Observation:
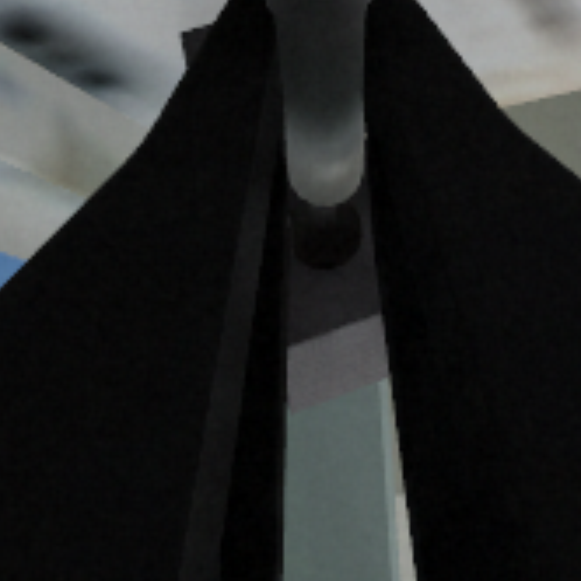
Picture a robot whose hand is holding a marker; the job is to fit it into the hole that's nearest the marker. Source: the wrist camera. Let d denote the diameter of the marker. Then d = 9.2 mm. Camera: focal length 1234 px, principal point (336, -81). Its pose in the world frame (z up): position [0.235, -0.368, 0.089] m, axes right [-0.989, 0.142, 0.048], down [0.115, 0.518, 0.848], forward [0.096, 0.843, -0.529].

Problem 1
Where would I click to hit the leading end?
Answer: (325, 171)
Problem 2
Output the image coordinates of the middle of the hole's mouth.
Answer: (323, 230)
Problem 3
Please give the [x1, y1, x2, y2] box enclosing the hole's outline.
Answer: [285, 193, 362, 269]
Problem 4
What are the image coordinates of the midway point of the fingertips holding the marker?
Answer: (319, 19)
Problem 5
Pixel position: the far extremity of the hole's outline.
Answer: (323, 193)
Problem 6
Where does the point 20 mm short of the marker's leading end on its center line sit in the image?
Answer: (323, 118)
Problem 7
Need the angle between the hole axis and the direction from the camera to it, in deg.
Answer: 17.8
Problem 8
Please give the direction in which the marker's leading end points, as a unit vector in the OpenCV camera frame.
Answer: [0.00, 0.47, 0.88]
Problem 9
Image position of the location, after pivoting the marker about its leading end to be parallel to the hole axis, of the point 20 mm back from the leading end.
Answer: (325, 106)
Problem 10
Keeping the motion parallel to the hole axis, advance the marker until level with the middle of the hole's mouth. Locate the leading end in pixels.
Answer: (325, 212)
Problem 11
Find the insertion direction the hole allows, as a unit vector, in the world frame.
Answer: [0.15, 0.99, 0.00]
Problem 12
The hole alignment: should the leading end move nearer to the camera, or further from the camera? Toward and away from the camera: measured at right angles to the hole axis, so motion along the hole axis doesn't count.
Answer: nearer
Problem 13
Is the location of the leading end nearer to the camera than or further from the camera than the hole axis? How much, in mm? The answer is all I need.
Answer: 2.5 mm further
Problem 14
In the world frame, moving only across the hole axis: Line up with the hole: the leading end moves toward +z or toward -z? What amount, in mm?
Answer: 2.5 mm +z
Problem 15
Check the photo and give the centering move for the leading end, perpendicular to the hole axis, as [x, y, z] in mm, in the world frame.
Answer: [0.3, 0.0, 2.5]
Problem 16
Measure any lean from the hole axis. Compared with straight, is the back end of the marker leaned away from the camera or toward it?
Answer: Toward the camera
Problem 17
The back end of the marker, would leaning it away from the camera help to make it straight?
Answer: Yes
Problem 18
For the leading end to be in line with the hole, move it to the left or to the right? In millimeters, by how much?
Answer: 0.2 mm left
